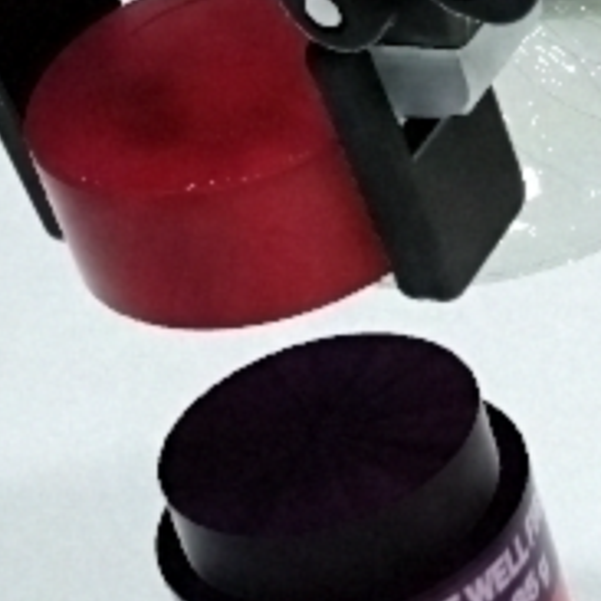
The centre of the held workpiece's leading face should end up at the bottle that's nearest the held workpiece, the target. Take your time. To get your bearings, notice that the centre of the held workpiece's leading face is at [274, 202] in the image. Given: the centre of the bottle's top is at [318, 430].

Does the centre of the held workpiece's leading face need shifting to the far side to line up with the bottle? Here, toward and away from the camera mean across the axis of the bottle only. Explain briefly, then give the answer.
Leading end at [274, 202], bottle at [318, 430]
Gap along the axis ≈ 32.7 mm
Pushed straight on, it lands at [345, 415]
Its miss has a component of 6.0 px to the far side
Scale that way ≈ 4.4 px/mm
Offset = 6.0 / 4.4 = 1.4 mm
Answer: no
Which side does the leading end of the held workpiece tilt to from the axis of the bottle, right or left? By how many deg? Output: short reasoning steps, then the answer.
Leading end at [274, 202]
20 mm back along its center line: [225, 65]
If it were straight, that would be at [227, 60]
The difference has a component of 3.9 px left
At about 8.63 px/mm, that's 3.9 / 8.63 = 0.5 mm
Its back end leans asin(0.5 / 20) = 1° that way, so its leading end points right
Answer: 1 degree right
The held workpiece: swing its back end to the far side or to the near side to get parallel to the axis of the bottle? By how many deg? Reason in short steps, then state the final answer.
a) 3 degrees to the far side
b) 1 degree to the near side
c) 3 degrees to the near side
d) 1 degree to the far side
Leading end at [274, 202]
20 mm back along its center line: [225, 65]
If it were straight, that would be at [227, 60]
The difference has a component of 4.0 px to the near side
At about 3.92 px/mm, that's 4.0 / 3.92 = 1.0 mm
Its back end leans asin(1.0 / 20) = 3° that way, so its leading end points to the far side
Answer: a
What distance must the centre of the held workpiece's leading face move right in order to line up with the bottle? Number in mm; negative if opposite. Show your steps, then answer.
Leading end at [274, 202], bottle at [318, 430]
Gap along the axis ≈ 32.7 mm
Pushed straight on, it lands at [345, 415]
Its miss has a component of 30.5 px right
Scale that way ≈ 7.92 px/mm
Offset = 30.5 / 7.92 = 3.9 mm
Answer: -3.9
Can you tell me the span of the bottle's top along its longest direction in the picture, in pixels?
330
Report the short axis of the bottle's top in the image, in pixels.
184
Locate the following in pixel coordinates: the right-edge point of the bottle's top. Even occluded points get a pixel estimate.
[477, 378]
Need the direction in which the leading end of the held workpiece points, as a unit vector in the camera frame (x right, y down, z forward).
[0.19, 0.75, 0.63]
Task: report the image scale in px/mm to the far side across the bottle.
4.4
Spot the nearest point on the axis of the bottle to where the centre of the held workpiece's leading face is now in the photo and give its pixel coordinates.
[246, 217]
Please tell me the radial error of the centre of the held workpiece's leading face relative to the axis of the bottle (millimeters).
4.1
